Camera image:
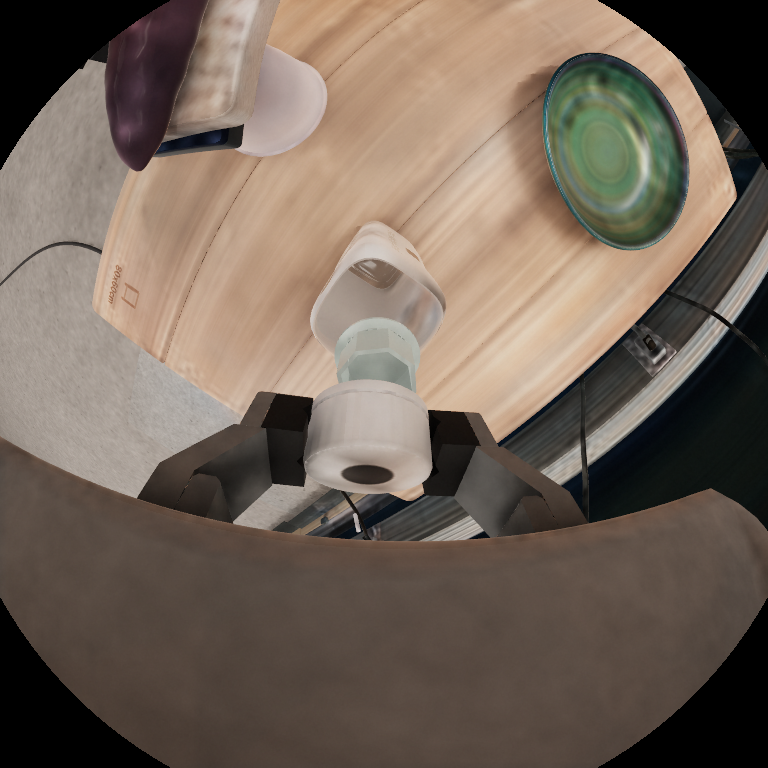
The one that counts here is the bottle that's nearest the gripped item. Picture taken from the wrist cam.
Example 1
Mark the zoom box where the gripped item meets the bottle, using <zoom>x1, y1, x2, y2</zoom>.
<zoom>250, 270, 500, 520</zoom>
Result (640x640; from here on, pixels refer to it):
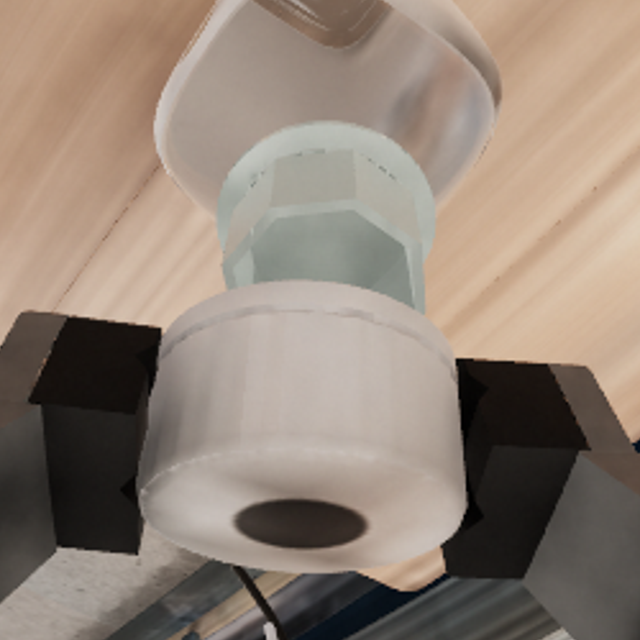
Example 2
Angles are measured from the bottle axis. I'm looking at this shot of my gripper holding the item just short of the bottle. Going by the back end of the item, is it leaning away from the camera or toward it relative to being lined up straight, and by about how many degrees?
Away from the camera, 16°
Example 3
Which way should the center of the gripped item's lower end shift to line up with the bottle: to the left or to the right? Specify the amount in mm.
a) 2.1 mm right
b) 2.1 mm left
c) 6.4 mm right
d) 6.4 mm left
a
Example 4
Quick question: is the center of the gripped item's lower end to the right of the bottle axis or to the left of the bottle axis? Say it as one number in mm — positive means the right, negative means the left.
-2.1
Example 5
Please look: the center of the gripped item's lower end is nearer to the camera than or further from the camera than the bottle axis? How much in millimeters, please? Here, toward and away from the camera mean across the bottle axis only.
0.7 mm nearer
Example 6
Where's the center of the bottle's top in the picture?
x=325, y=290
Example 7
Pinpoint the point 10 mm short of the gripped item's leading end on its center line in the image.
x=302, y=457
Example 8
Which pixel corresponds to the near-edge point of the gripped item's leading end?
x=305, y=276
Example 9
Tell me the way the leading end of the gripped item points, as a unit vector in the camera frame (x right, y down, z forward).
[0.01, -0.78, 0.63]
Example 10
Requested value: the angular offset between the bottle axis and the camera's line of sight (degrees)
35
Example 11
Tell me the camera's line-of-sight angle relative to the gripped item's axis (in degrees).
57
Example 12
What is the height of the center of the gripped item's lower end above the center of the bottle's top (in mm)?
16.3
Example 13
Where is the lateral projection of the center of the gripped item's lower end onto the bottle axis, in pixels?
x=325, y=377
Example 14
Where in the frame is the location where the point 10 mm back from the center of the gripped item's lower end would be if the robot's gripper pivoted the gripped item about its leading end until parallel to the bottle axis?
x=304, y=440
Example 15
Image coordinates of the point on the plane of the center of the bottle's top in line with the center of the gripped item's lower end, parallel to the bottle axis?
x=308, y=285
